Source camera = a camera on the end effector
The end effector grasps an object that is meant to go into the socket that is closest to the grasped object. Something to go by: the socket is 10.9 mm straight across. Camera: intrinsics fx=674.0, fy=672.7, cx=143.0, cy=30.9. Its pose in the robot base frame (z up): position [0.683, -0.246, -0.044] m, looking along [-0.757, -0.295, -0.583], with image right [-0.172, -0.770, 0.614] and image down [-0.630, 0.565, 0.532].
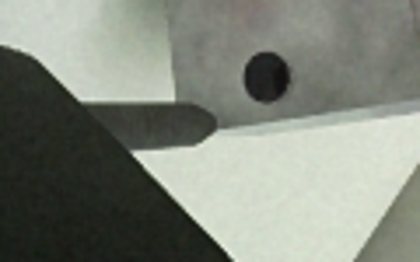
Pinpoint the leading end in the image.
[207, 124]

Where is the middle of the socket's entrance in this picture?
[265, 77]

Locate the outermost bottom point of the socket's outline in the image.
[264, 103]

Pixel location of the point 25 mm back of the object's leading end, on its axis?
[118, 127]

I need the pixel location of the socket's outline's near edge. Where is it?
[289, 78]

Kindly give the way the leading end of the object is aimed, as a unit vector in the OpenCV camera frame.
[0.64, 0.08, 0.77]

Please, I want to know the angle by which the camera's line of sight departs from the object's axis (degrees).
34 deg

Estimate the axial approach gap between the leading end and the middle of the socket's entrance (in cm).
2.01 cm

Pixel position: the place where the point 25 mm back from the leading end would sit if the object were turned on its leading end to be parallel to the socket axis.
[119, 123]

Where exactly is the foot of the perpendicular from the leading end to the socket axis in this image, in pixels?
[213, 70]

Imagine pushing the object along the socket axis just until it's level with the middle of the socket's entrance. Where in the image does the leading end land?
[261, 125]

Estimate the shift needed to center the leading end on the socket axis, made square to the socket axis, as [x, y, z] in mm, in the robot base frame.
[5.6, -6.6, -5.0]

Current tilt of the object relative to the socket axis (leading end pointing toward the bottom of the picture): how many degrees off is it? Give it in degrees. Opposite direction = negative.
-2

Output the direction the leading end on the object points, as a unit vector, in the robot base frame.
[-0.74, -0.67, -0.01]

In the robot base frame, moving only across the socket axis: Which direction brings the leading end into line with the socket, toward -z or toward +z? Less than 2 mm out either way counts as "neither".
-z

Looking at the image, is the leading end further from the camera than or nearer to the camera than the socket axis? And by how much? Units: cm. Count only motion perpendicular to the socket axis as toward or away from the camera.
Further, 0.05 cm

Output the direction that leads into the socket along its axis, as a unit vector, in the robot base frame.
[-0.76, -0.65, 0.00]
